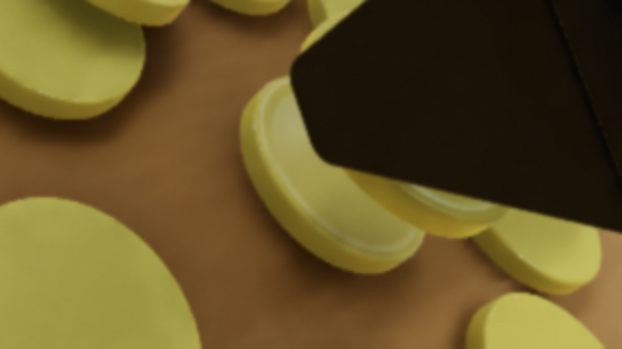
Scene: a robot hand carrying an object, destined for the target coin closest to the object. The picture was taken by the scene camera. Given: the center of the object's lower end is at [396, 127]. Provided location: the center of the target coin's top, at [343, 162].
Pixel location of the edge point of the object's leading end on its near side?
[341, 172]
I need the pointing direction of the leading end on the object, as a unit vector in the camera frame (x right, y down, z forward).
[-0.49, 0.60, 0.63]
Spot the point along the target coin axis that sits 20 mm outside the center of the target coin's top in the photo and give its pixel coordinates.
[453, 75]
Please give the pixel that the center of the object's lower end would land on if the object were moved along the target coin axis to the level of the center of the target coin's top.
[304, 200]
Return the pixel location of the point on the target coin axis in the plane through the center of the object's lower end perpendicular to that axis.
[433, 91]
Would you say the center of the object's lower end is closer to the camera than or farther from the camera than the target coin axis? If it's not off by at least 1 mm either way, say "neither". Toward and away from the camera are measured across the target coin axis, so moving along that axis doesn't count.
Closer
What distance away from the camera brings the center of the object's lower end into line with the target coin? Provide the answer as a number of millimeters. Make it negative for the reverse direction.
11.9
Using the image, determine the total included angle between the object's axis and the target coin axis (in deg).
0.4 degrees
